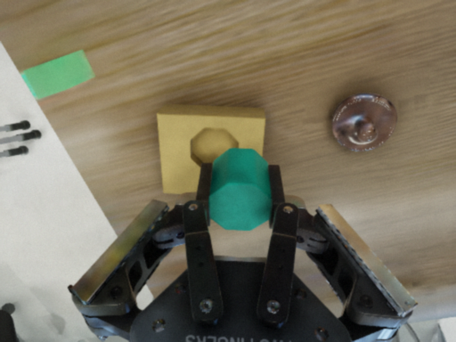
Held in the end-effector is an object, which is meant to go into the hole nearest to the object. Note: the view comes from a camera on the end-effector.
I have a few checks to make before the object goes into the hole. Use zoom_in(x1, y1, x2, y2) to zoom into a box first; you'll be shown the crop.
zoom_in(170, 80, 350, 260)
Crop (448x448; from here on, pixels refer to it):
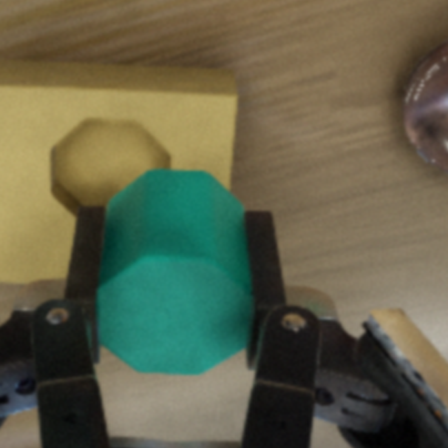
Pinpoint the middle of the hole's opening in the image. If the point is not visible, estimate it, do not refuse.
(109, 174)
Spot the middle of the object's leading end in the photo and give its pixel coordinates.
(174, 226)
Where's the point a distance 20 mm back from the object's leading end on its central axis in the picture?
(173, 268)
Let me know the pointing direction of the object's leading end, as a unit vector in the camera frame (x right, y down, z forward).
[0.04, -0.56, 0.83]
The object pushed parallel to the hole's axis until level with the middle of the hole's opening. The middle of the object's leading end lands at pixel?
(176, 177)
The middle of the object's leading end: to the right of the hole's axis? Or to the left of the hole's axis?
right
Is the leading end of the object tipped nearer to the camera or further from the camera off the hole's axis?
nearer
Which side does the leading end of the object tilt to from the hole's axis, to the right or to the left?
left
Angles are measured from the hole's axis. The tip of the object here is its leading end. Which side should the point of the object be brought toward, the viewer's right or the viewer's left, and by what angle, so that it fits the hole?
The viewer's right, 2°
